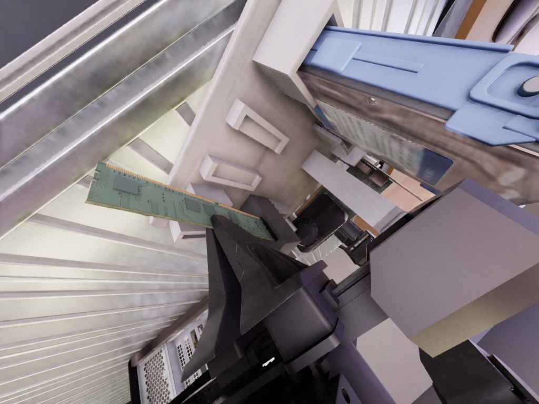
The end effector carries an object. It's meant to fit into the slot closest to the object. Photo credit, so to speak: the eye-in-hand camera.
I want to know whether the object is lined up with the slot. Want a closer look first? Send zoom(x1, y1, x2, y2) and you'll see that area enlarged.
zoom(160, 200, 300, 340)
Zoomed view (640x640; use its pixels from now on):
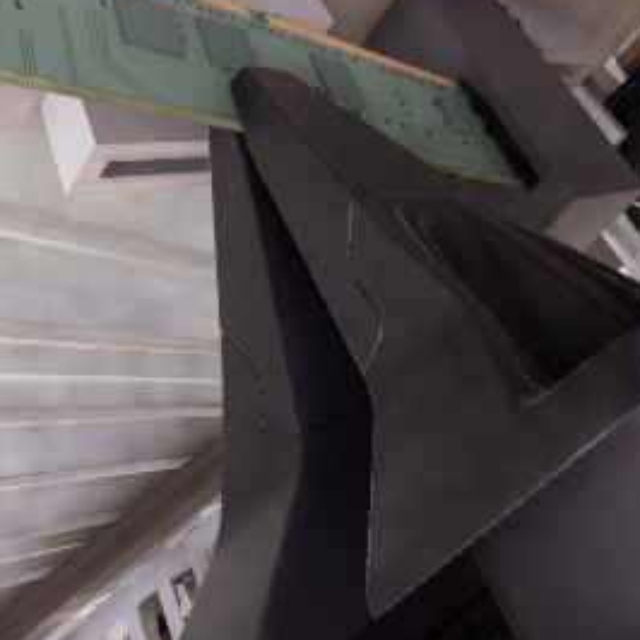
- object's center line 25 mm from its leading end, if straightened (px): (412, 133)
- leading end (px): (488, 132)

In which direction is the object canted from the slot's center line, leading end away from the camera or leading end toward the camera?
away

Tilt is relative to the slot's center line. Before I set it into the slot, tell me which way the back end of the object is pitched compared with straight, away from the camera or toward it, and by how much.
Toward the camera by 3°
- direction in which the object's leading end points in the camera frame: [0.57, 0.29, 0.77]
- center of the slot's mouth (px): (494, 131)
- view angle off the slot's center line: 38°

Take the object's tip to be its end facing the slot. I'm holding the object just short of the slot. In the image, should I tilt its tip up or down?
Up

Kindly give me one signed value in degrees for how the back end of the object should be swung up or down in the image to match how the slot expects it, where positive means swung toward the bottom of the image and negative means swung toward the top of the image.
+10°
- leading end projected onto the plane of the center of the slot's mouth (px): (493, 132)
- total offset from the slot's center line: 0 mm
